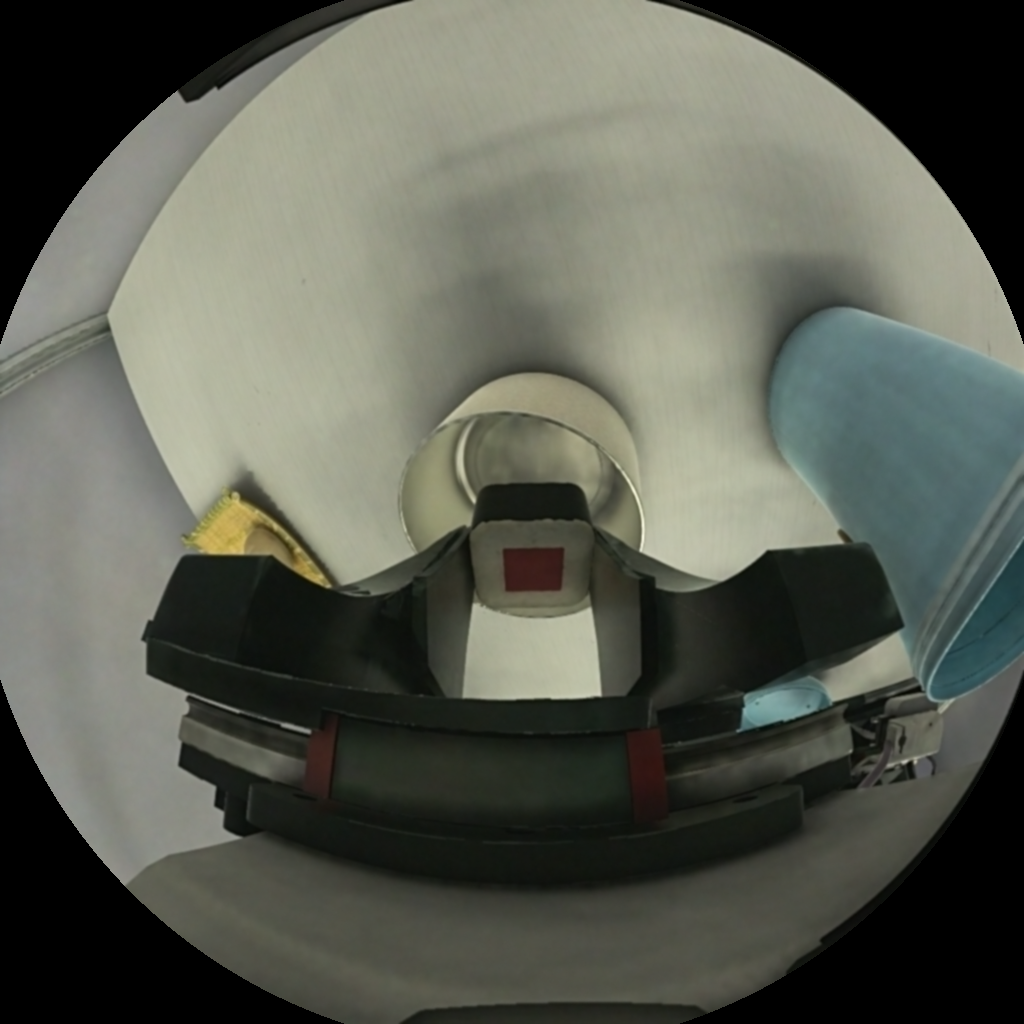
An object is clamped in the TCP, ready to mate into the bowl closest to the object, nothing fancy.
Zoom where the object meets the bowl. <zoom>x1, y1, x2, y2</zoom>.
<zoom>380, 140, 840, 600</zoom>
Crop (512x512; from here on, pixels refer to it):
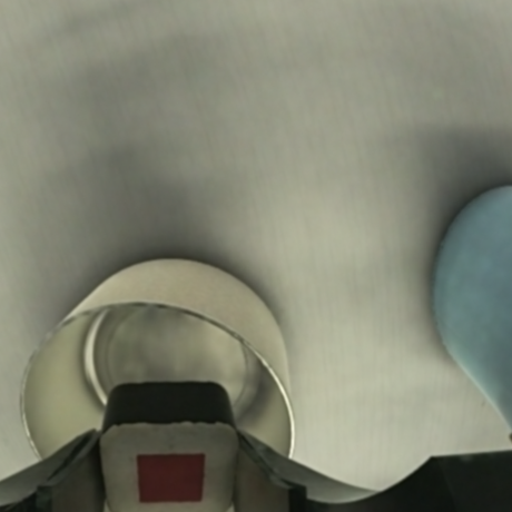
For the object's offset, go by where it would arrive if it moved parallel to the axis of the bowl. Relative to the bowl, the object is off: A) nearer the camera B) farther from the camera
A
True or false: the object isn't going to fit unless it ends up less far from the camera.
False
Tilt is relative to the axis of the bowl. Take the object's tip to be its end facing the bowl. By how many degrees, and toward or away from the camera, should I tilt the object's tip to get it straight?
4 degrees, toward the camera.
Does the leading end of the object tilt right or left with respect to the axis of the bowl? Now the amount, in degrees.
Left, 11°
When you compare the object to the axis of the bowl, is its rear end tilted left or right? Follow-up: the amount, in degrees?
Right, 11°
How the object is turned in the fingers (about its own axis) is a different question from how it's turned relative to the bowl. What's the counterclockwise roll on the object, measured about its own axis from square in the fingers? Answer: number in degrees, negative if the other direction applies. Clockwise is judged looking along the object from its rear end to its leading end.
-1
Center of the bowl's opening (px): [149, 439]
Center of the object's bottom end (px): [168, 430]
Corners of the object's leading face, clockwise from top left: [104, 380], [231, 378], [222, 472], [114, 474]
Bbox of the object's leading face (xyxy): [104, 378, 231, 474]
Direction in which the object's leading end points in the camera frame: [0.02, -0.56, 0.83]
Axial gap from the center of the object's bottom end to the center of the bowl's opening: 8.9 mm
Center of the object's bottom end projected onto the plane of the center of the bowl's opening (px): [172, 416]
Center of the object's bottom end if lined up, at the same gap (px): [143, 453]
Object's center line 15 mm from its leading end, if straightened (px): [159, 457]
